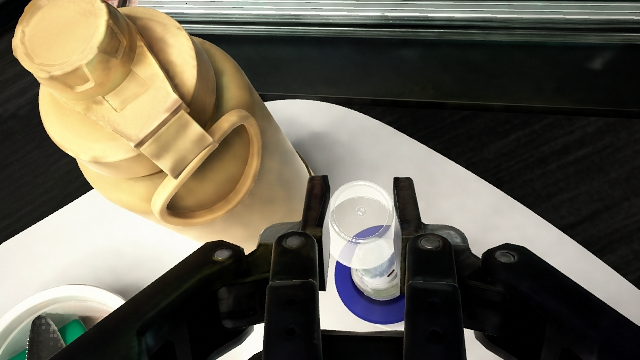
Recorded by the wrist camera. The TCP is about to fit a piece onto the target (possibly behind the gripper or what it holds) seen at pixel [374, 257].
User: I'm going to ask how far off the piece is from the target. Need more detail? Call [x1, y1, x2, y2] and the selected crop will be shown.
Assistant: [300, 180, 420, 300]
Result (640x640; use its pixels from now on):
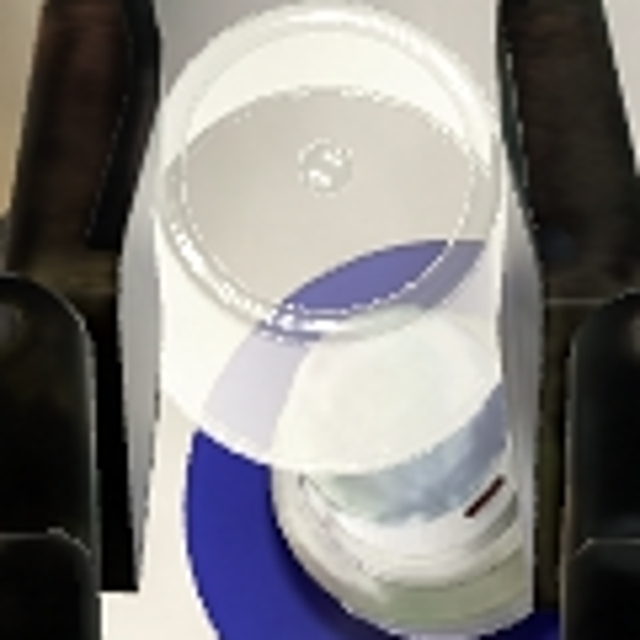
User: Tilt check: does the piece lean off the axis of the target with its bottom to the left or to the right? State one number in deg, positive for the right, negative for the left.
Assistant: -6
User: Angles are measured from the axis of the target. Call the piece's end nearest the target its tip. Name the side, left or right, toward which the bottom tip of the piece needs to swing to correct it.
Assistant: right
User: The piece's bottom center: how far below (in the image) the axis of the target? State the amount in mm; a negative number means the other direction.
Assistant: -5.1
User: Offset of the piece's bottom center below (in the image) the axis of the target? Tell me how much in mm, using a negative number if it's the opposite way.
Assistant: -5.1
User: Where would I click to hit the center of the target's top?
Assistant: (398, 414)
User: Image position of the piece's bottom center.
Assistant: (327, 277)
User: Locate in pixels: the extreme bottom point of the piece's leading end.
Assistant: (331, 476)
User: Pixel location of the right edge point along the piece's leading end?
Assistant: (527, 274)
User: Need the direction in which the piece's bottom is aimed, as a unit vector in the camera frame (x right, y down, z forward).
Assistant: [0.08, 0.29, 0.96]
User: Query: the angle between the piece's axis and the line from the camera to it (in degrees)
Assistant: 11°
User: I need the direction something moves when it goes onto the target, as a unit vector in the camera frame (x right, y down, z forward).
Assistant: [0.18, 0.29, 0.94]
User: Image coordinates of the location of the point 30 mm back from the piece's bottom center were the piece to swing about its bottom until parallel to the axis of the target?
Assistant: (273, 178)
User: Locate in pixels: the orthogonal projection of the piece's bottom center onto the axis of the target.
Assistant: (361, 349)
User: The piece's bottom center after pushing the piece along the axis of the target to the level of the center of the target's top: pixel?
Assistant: (367, 350)
